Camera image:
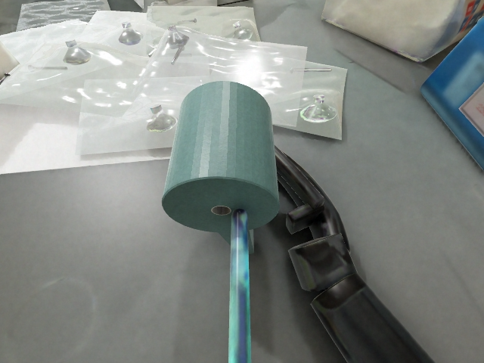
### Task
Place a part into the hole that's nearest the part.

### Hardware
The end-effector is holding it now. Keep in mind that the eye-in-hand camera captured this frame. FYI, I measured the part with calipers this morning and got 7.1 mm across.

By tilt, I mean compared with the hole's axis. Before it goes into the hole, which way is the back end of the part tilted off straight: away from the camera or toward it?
The back end is tilted 5° toward the camera.
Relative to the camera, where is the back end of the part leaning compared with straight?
Toward the camera
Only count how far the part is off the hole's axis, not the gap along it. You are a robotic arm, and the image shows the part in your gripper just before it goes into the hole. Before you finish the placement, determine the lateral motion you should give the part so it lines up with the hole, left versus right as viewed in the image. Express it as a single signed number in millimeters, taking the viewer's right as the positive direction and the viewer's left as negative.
-8 mm
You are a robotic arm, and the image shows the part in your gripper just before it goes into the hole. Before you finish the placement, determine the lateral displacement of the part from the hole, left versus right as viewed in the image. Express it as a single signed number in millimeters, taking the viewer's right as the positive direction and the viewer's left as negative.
+8 mm
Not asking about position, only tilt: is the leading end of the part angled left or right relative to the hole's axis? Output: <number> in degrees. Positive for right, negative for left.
0
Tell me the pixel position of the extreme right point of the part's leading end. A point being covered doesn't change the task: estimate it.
(247, 211)
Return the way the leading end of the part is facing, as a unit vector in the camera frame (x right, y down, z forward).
[-0.01, -0.78, 0.63]
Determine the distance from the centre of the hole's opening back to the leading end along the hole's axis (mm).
1 mm
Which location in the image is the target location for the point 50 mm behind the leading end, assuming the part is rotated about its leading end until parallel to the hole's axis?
(238, 342)
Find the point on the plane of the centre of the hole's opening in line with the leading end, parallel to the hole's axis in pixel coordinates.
(239, 210)
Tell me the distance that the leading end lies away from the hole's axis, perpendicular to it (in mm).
8 mm
